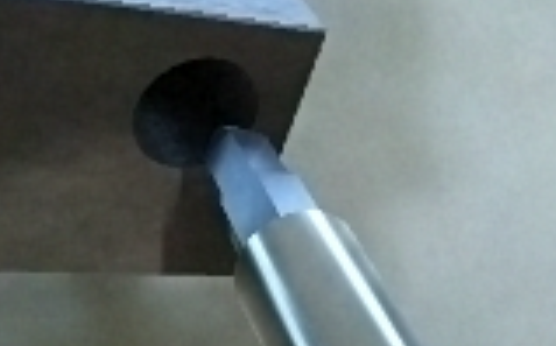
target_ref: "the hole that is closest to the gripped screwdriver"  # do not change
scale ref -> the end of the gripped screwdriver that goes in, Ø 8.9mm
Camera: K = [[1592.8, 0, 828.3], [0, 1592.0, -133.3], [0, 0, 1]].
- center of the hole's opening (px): (197, 113)
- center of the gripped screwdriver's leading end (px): (224, 135)
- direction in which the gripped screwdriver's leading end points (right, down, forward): [-0.54, -0.31, 0.78]
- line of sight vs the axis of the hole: 34 degrees
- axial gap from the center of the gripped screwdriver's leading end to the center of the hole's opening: 2.4 mm
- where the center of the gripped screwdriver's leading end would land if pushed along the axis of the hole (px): (215, 121)
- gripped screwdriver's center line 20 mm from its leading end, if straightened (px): (307, 264)

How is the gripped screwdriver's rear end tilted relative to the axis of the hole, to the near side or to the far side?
near side

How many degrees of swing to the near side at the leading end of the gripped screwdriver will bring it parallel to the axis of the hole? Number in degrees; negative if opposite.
5

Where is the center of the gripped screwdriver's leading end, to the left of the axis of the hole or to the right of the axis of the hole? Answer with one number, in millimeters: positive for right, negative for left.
0.9

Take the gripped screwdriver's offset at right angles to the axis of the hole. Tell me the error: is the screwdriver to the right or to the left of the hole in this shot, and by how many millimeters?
To the right, 0.9 millimeters

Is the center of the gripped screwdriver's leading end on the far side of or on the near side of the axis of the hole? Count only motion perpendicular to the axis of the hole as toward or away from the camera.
far side

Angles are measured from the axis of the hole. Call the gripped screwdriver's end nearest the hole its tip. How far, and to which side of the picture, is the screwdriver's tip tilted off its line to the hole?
2° to the right
